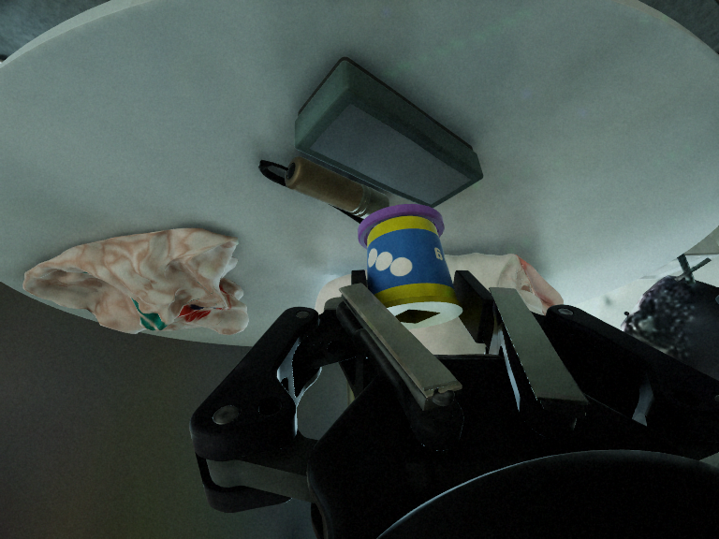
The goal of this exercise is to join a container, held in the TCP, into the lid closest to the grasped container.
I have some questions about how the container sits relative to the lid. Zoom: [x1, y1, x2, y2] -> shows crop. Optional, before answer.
[320, 120, 520, 320]
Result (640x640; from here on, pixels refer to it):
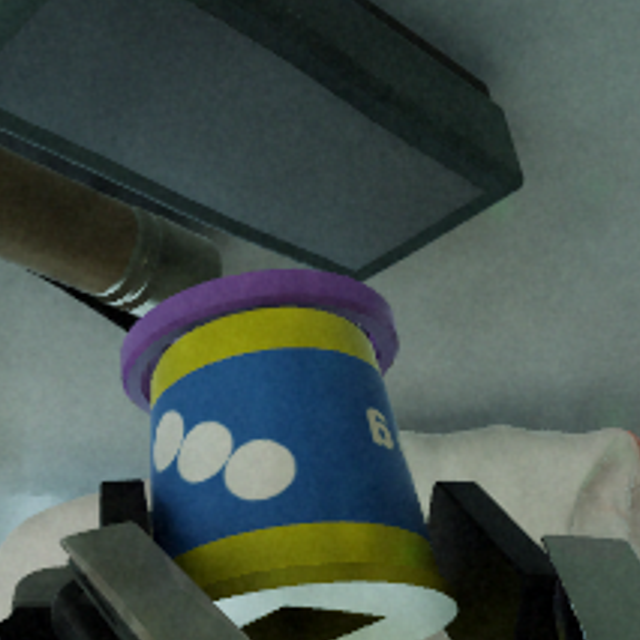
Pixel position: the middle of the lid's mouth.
(258, 373)
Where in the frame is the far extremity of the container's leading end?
(266, 417)
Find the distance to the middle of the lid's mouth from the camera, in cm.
19.4 cm
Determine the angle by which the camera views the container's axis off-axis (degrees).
60
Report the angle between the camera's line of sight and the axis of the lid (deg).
62
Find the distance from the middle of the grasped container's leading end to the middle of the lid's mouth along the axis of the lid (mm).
5.7
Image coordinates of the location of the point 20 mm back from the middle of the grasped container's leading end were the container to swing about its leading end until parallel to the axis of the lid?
(274, 473)
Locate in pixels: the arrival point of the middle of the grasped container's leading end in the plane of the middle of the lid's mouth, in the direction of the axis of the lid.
(256, 338)
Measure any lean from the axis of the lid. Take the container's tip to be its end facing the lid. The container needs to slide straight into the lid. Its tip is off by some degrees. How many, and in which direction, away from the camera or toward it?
2 degrees, away from the camera.
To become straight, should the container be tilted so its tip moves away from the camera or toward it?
It should be tilted so its tip moves toward the camera.
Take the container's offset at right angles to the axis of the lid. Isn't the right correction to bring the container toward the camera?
No
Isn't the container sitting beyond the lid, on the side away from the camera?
No
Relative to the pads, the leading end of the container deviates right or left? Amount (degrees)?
2° left
